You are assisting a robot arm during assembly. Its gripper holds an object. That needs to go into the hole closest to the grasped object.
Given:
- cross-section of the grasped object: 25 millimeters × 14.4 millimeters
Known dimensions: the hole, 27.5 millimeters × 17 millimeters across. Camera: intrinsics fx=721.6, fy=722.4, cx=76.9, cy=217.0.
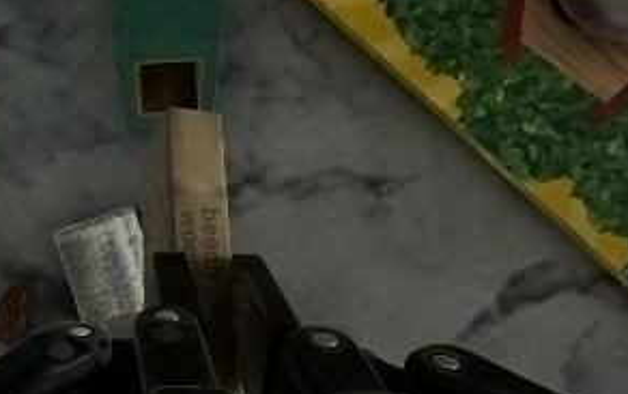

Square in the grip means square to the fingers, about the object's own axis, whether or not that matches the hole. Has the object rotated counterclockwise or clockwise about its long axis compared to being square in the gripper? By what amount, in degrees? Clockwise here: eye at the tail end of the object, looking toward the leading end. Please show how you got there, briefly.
Across its leading end, its midline runs from (153, 130) to (203, 136)
Square in the fingers, that would run from (152, 132) to (205, 134)
So it's rolled about 10° clockwise
So: Clockwise, 10 degrees
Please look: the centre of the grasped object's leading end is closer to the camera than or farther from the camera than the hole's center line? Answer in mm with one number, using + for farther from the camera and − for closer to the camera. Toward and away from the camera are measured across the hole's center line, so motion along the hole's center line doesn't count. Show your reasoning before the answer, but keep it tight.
Leading end at (178, 133), hole at (168, 88)
Gap along the axis ≈ 16.3 mm
Pushed straight in, it lands at (176, 80)
Its miss has a component of 7.5 px closer to the camera
Scale that way ≈ 1.82 px/mm
Offset = 7.5 / 1.82 = 4.1 mm
So: -4.1
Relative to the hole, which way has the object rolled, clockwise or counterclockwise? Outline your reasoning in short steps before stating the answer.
Across its leading end, its midline runs from (153, 130) to (203, 136)
Matched to the hole, that would run from (152, 134) to (205, 132)
So it's rolled about 19° clockwise
So: Clockwise
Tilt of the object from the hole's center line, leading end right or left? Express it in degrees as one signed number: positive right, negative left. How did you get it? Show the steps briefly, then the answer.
Leading end at (178, 133)
30 mm back along its center line: (183, 235)
If it were straight, that would be at (183, 238)
The difference has a component of 0.4 px right
At about 3.96 px/mm, that's 0.4 / 3.96 = 0.1 mm
Its tail end leans asin(0.1 / 30) = 0° that way
So: 0
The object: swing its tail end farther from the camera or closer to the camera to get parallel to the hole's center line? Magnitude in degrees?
Farther, 5 degrees
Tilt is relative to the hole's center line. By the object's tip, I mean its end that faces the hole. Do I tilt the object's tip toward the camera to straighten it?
Yes.
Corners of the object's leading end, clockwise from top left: (167, 105), (221, 112), (188, 158), (140, 152)
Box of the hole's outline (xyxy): [136, 60, 200, 113]
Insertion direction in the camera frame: [0.01, -0.94, 0.34]
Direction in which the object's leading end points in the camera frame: [0.02, -0.91, 0.42]
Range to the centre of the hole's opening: 21.0 cm
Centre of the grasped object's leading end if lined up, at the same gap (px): (170, 140)
